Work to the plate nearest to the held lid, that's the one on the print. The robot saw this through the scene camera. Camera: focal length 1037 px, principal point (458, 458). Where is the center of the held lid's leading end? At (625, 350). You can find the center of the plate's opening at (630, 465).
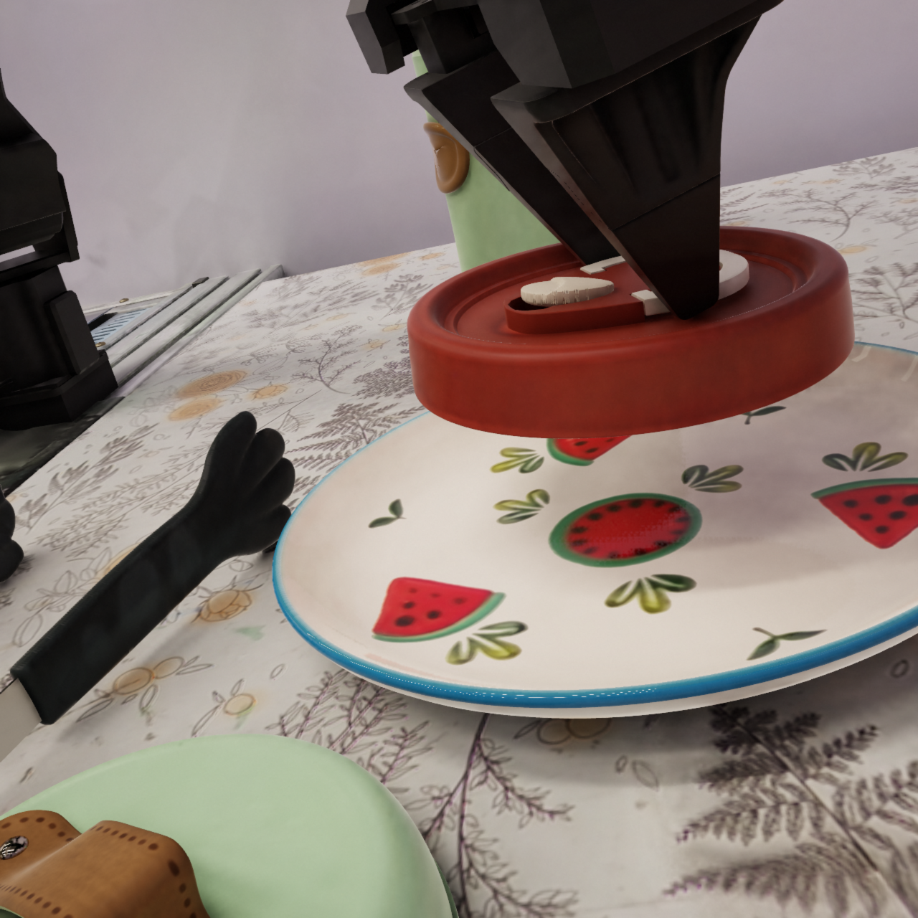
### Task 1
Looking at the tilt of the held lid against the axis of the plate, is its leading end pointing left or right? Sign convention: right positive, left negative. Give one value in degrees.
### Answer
-4
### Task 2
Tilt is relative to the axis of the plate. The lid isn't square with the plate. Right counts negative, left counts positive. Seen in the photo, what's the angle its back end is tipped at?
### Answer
-4°
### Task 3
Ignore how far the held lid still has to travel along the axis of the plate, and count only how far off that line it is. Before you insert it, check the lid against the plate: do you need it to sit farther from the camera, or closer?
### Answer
Closer
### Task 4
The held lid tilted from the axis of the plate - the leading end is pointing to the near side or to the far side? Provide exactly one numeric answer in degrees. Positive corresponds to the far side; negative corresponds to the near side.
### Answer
1
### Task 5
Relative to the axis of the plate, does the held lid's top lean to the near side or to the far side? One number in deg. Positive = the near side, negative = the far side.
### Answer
1
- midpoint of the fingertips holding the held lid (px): (647, 290)
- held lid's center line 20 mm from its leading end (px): (617, 279)
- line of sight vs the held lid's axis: 71°
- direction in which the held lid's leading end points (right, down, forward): [0.16, 0.90, 0.40]
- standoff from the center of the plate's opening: 30.6 mm
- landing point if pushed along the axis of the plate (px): (643, 451)
